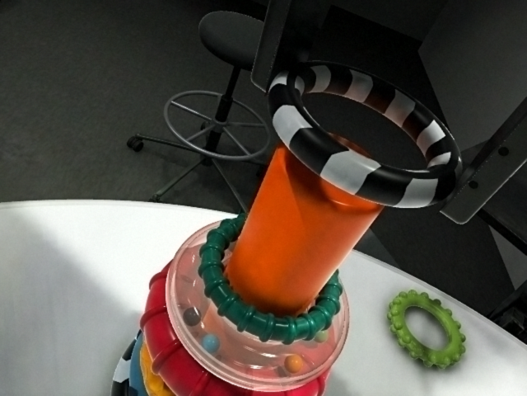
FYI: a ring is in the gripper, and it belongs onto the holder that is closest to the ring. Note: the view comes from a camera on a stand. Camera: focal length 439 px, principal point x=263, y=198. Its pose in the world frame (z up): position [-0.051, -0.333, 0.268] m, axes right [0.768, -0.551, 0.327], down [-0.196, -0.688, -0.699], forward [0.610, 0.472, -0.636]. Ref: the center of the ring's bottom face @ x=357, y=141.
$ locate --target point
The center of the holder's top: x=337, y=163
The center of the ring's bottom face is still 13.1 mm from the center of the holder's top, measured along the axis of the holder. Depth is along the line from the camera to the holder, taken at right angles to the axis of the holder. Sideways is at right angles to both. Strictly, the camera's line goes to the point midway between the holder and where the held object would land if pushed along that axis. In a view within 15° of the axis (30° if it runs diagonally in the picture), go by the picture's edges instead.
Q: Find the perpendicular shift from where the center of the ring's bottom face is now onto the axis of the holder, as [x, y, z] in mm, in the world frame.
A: [3.4, 4.2, 0.0]
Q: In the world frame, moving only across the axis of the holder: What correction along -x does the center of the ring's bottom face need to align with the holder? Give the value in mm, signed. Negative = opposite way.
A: -3.4
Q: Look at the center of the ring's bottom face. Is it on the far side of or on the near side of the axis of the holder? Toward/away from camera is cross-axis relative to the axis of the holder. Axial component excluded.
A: near side
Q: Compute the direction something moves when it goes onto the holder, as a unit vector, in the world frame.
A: [0.00, 0.00, -1.00]
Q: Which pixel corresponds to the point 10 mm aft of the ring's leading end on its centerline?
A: x=374, y=114
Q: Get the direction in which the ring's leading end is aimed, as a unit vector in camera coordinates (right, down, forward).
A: [-0.33, 0.69, 0.64]
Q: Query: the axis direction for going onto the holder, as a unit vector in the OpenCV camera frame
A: [-0.33, 0.70, 0.64]
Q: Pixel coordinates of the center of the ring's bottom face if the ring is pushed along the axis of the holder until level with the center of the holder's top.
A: x=338, y=173
